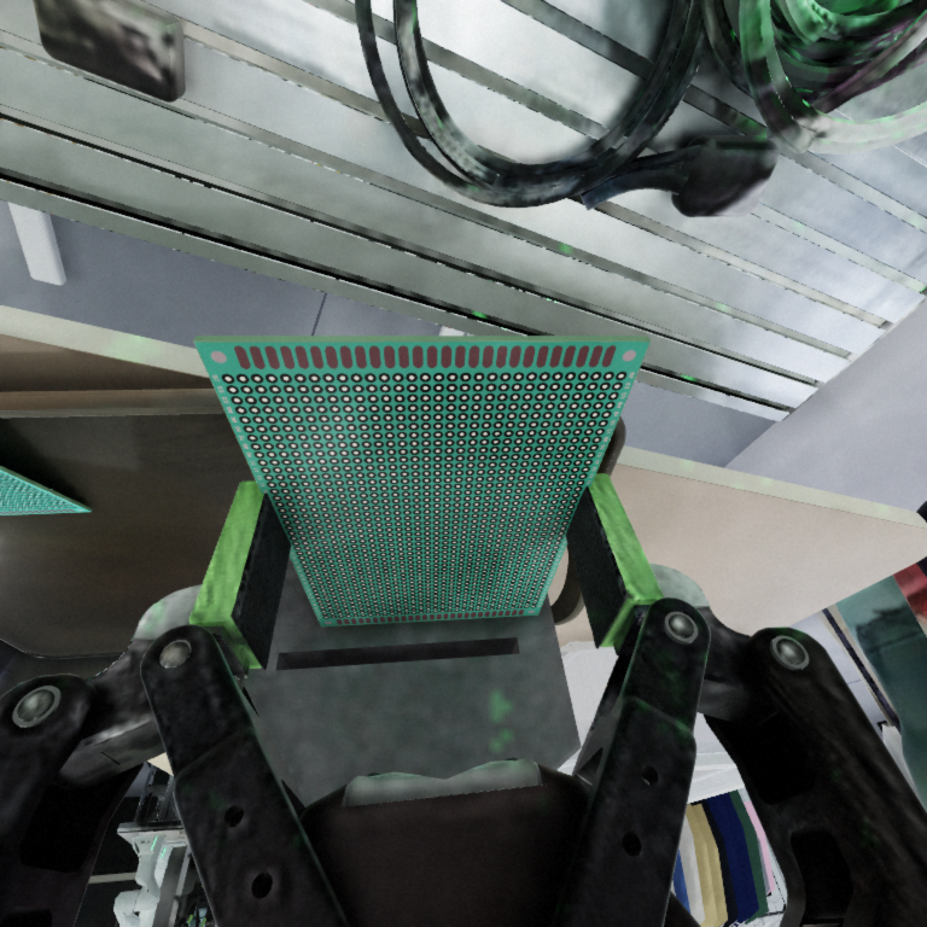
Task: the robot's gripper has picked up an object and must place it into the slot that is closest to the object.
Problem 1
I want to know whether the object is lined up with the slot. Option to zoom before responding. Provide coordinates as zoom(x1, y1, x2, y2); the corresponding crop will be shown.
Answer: zoom(200, 220, 740, 760)
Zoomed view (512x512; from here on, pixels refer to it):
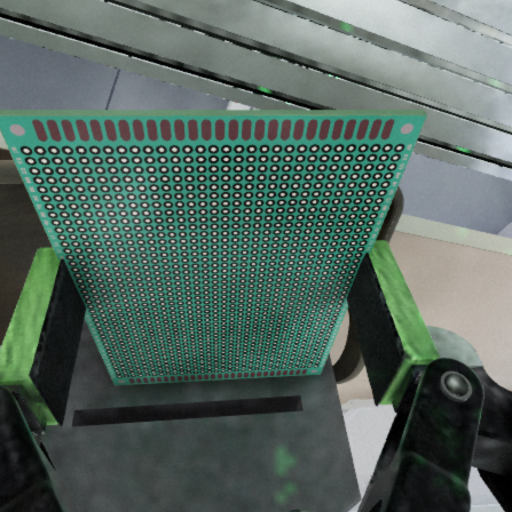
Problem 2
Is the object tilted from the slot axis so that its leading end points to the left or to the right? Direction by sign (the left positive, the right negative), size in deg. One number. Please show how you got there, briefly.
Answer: Leading end at (219, 377)
50 mm back along its center line: (219, 310)
If it were straight, that would be at (218, 309)
The difference has a component of 1.5 px to the right
At about 3.28 px/mm, that's 1.5 / 3.28 = 0.5 mm
Its rear end leans asin(0.5 / 50) = 1° that way, so its leading end points to the left
Answer: 1
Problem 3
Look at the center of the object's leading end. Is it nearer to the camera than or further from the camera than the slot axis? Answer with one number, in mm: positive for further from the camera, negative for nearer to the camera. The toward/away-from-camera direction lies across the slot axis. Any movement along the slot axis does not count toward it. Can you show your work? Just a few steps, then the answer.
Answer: Leading end at (219, 377), slot at (189, 410)
Gap along the axis ≈ 0.4 mm
Pushed straight in, it lands at (219, 378)
Its miss has a component of 27.9 px further from the camera
Scale that way ≈ 2.58 px/mm
Offset = 27.9 / 2.58 = 10.8 mm
Answer: 10.8
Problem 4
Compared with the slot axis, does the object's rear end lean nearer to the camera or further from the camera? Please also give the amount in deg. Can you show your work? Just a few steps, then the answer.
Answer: If it were straight, the object would be seen about 24° from end-on
It's seen about 23° from end-on
Its rear end leans 24 - 23 = 1° nearer to the camera, so its leading end points further from the camera
Answer: 1 degree nearer
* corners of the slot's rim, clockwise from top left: (74, 410), (300, 395), (303, 410), (71, 426)
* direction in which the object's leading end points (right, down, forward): [-0.05, 0.66, 0.75]
